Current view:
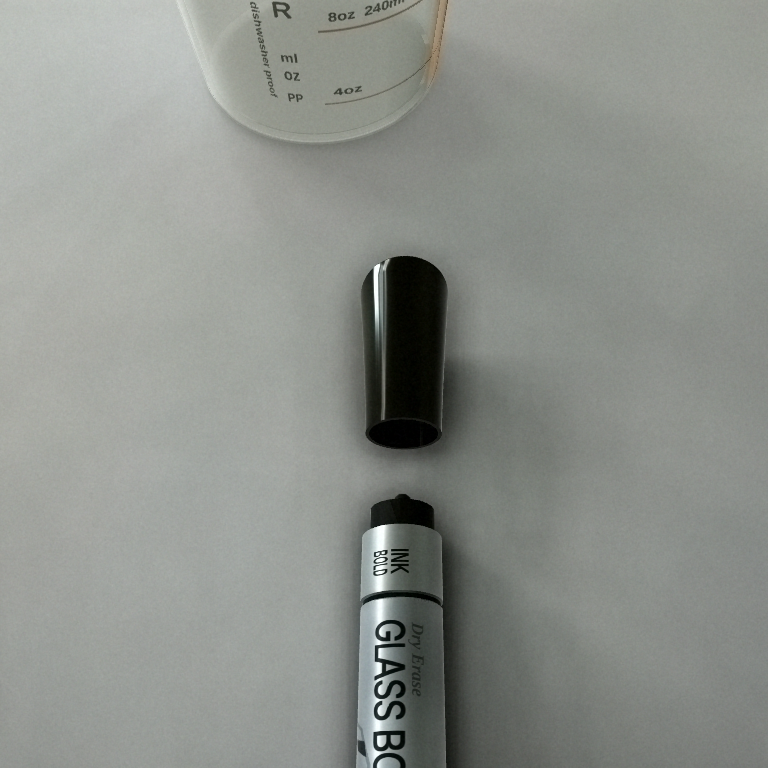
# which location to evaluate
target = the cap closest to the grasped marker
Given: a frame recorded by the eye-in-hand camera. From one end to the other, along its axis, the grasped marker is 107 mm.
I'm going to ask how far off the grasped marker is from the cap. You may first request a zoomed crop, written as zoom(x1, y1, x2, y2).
zoom(160, 330, 590, 760)
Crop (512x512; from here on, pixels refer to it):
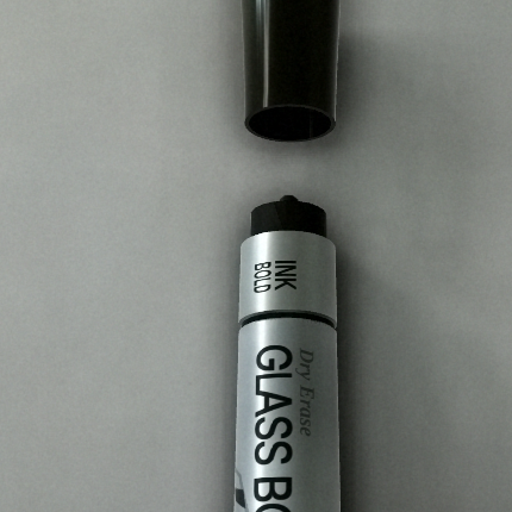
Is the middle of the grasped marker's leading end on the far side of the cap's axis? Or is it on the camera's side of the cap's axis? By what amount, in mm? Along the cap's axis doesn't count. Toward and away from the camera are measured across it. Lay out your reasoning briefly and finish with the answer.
Leading end at [288, 195], cap at [290, 123]
Gap along the axis ≈ 11.6 mm
Pushed straight in, it lands at [288, 134]
Its miss has a component of 10.8 px away from the camera
Scale that way ≈ 2.28 px/mm
Offset = 10.8 / 2.28 = 4.7 mm
Answer: far side, 4.7 mm
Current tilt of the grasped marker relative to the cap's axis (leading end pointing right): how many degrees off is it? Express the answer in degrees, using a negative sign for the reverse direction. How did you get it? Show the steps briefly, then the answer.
Leading end at [288, 195]
30 mm back along its center line: [287, 368]
If it were straight, that would be at [287, 370]
The difference has a component of 0.2 px right
At about 6.21 px/mm, that's 0.2 / 6.21 = 0.0 mm
Its rear end leans asin(0.0 / 30) = 0° that way
Answer: 0
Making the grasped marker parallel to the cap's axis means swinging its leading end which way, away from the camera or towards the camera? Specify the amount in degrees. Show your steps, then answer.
If it were straight, the grasped marker would be seen about 70° from end-on
It's seen about 66° from end-on
Its rear end leans 70 - 66 = 4° towards the camera, so its leading end points away from the camera
Answer: towards, 4°
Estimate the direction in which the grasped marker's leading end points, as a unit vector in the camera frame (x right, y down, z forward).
[0.01, -0.86, 0.52]
